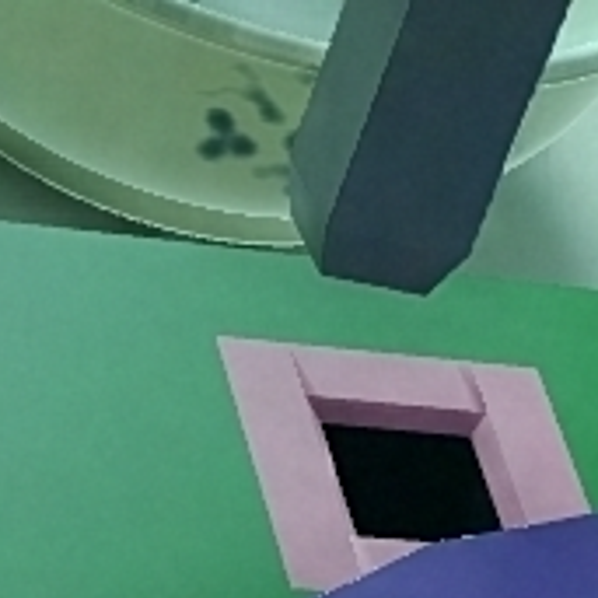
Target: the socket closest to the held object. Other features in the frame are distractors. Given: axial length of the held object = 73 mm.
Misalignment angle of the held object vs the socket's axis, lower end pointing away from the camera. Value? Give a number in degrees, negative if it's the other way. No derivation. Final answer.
-11.9
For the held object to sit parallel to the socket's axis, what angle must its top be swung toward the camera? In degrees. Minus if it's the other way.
11.9
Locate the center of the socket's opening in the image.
(420, 472)
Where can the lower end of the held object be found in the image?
(358, 259)
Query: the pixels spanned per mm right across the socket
14.9
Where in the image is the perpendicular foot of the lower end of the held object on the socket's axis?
(488, 316)
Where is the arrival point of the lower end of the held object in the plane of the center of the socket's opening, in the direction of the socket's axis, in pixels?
(295, 417)
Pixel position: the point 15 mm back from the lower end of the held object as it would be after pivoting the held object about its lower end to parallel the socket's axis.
(432, 73)
